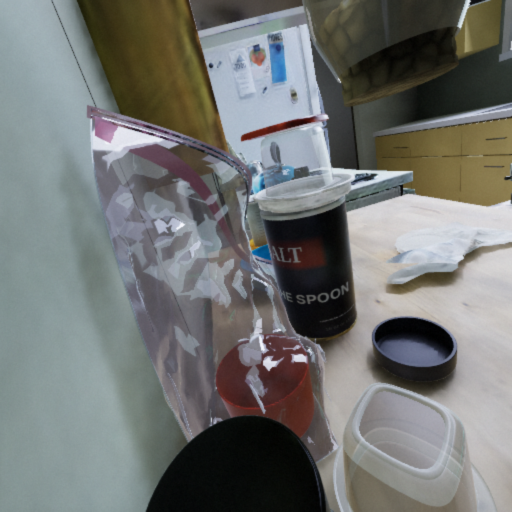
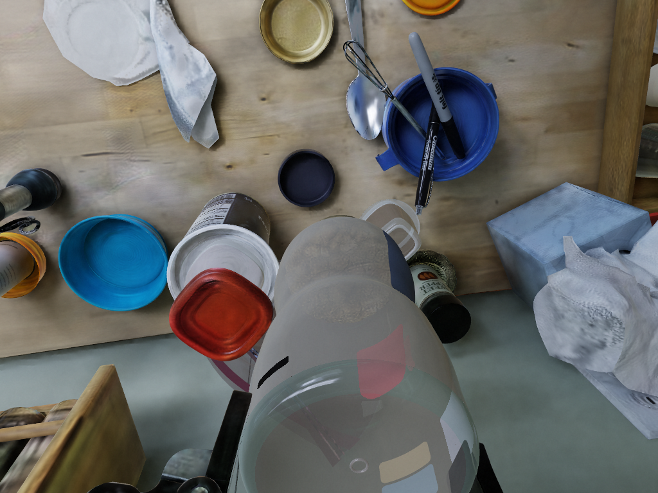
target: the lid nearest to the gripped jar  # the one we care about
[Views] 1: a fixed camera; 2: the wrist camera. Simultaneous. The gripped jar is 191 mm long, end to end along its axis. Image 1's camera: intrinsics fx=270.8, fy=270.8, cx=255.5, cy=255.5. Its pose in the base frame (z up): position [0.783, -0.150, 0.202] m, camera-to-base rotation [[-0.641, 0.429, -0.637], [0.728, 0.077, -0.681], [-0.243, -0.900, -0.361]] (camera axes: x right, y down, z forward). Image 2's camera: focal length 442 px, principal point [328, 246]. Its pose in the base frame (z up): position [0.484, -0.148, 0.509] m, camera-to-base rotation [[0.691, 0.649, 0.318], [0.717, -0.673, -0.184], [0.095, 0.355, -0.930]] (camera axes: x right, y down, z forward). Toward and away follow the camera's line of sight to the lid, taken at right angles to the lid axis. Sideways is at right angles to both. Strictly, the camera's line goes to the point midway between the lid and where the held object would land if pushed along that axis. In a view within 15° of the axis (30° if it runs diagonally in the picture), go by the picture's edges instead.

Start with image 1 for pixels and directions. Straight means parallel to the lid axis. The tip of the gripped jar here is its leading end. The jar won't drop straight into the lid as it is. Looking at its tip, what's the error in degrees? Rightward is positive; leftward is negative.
+4°
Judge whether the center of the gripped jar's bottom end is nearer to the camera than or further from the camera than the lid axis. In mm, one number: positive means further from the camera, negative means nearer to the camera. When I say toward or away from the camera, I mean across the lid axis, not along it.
-18.6
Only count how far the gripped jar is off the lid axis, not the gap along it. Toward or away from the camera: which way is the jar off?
Toward the camera
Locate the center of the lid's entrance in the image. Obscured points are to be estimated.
[411, 338]
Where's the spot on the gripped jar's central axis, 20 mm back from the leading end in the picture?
[391, 47]
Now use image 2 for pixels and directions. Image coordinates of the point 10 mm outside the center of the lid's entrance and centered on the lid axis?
[307, 181]
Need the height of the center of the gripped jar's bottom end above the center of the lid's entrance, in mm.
194.8
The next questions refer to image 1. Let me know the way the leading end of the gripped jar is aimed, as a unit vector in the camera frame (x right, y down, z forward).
[0.27, 0.92, 0.28]
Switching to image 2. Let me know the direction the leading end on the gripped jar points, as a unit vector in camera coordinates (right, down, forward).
[-0.01, -0.38, 0.93]
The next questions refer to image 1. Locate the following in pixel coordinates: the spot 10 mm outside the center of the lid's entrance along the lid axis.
[411, 329]
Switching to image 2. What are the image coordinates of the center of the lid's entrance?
[306, 179]
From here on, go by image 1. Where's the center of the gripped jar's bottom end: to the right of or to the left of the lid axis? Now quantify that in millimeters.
2.3 mm left
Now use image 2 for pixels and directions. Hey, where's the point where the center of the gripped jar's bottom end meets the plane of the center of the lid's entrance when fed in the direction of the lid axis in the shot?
[319, 189]
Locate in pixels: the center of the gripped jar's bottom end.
[340, 252]
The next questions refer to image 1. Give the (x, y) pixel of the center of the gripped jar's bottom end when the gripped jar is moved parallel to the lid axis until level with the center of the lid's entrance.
[409, 353]
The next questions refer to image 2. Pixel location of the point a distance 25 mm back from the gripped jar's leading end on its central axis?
[341, 266]
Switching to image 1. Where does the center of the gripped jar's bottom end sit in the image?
[396, 88]
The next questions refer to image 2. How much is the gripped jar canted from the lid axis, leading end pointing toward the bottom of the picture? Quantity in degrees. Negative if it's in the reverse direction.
-1
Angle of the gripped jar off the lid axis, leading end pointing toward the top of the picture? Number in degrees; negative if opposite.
1
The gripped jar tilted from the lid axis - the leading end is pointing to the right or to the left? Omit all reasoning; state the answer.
right
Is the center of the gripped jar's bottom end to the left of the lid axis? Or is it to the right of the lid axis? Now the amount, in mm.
14.9 mm right
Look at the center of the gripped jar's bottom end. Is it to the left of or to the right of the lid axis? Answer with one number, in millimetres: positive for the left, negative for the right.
-14.9
